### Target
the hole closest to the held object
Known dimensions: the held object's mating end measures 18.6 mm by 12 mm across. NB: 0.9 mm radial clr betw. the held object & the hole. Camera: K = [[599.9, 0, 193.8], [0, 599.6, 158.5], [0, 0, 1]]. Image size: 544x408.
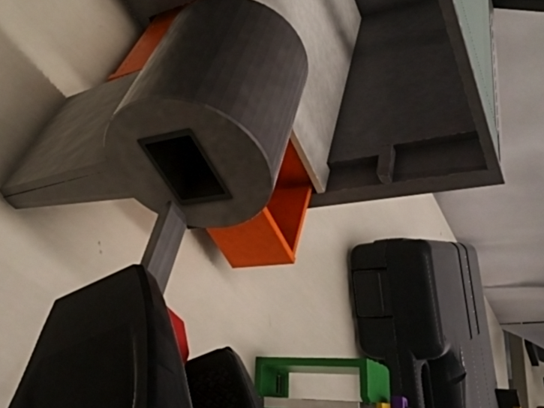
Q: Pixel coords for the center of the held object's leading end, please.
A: (177, 207)

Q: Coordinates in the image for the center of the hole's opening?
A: (185, 169)

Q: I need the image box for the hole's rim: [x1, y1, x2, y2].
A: [144, 134, 226, 200]

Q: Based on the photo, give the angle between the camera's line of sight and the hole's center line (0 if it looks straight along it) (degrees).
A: 49°

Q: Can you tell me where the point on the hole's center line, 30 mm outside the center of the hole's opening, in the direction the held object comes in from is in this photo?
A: (143, 261)

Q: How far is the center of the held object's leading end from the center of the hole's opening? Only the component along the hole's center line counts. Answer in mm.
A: 12.2 mm

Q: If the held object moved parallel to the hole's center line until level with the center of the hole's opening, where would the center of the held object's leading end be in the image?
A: (192, 173)

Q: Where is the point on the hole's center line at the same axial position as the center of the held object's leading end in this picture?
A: (169, 203)

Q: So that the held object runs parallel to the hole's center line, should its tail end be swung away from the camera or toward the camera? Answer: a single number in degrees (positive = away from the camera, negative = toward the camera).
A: -5

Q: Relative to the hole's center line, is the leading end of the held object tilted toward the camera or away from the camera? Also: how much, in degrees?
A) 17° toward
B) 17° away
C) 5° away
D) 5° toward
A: D

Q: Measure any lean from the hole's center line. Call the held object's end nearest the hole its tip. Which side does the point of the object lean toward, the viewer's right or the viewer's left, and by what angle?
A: The viewer's left, 4°

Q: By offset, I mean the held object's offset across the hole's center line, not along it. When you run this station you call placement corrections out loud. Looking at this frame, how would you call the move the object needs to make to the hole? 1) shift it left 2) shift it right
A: 1

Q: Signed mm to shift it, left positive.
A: 2.1 mm

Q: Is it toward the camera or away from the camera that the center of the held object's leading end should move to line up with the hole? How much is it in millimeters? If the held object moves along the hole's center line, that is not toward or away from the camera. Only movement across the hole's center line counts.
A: toward, 0.3 mm

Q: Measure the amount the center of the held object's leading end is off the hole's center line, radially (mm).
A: 2.1 mm

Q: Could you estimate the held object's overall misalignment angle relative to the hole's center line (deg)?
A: 7°
